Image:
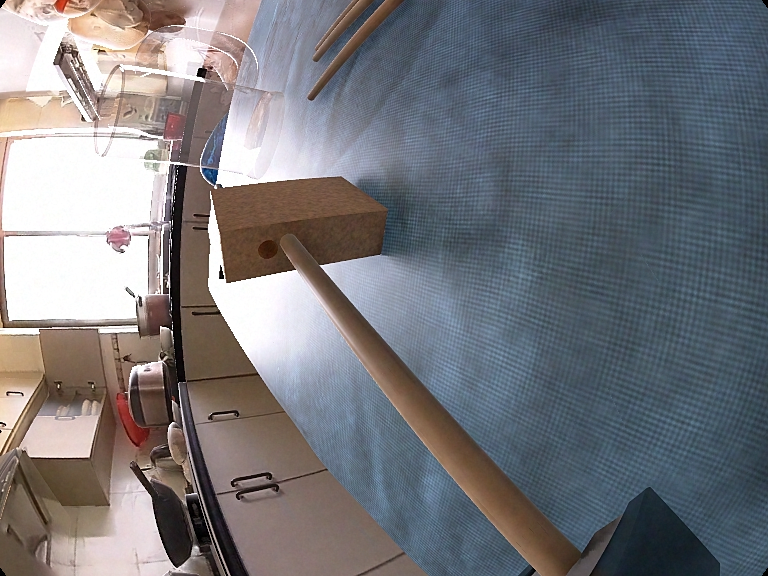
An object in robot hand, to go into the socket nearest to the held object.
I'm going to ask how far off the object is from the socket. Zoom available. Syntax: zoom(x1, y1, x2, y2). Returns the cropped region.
zoom(210, 170, 320, 280)
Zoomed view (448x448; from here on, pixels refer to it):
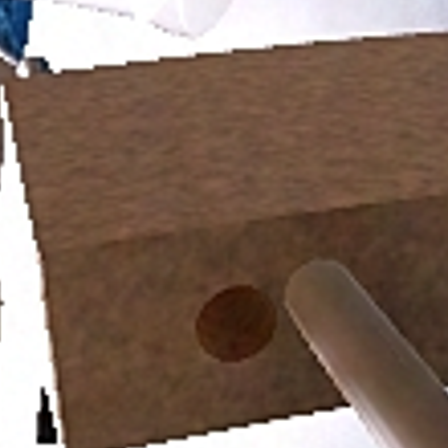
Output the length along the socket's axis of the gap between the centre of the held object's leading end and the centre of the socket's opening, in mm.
6.6 mm
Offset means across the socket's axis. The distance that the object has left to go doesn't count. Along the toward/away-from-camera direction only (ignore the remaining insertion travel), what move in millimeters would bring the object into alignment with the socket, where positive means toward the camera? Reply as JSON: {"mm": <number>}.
{"mm": -3.3}
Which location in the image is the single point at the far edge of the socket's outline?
[255, 355]
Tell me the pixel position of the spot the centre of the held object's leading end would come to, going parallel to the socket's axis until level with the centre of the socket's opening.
[291, 249]
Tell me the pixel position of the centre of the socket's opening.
[236, 324]
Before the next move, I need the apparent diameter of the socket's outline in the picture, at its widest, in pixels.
85 px
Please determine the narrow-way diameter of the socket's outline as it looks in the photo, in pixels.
72 px
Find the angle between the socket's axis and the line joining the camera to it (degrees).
31 degrees
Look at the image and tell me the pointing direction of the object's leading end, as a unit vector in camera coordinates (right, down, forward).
[-0.55, -0.55, 0.63]
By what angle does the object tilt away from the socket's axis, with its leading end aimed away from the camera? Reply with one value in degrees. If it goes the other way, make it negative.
-2
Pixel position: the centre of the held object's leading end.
[315, 288]
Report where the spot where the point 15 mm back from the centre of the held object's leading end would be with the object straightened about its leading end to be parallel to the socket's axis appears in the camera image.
[381, 391]
